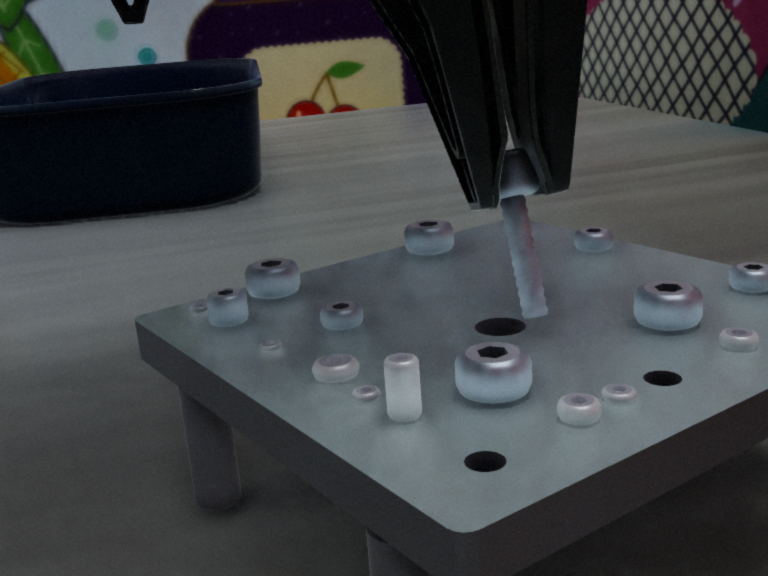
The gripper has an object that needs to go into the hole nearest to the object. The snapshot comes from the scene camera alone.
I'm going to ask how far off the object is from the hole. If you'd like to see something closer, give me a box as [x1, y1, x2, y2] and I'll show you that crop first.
[400, 130, 630, 360]
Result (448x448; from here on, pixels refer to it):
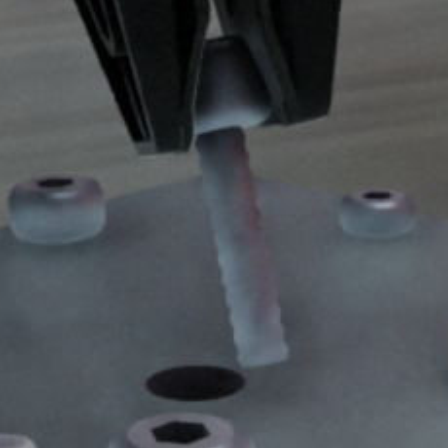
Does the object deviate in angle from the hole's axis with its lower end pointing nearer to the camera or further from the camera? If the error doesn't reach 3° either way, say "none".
nearer
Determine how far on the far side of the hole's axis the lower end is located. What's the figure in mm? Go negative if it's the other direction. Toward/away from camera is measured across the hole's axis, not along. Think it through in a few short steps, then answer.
Lower end at x=264, y=363, hole at x=195, y=383
Gap along the axis ≈ 3.5 mm
Pushed straight in, it lands at x=265, y=397
Its miss has a component of 15.5 px nearer to the camera
Scale that way ≈ 3.66 px/mm
Offset = 15.5 / 3.66 = 4.2 mm
So: -4.2
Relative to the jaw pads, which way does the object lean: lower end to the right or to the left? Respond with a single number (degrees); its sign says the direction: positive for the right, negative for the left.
1
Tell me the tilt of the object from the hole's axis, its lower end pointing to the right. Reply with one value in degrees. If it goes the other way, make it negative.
10
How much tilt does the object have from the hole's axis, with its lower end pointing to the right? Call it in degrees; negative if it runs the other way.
10
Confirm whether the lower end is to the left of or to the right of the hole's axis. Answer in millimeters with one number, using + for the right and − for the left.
6.8
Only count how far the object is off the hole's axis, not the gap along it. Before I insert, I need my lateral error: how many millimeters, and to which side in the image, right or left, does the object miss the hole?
6.8 mm, right
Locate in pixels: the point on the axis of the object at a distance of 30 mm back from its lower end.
x=204, y=60
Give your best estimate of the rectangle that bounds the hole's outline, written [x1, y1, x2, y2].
[145, 365, 245, 401]
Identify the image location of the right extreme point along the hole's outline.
x=245, y=381
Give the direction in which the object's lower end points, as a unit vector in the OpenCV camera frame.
[0.19, 0.98, -0.01]
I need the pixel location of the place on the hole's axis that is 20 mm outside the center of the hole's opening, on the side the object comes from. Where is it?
x=188, y=190
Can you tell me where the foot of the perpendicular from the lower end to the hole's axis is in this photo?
x=193, y=350
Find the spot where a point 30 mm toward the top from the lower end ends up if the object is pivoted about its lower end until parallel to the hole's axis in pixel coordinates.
x=258, y=56
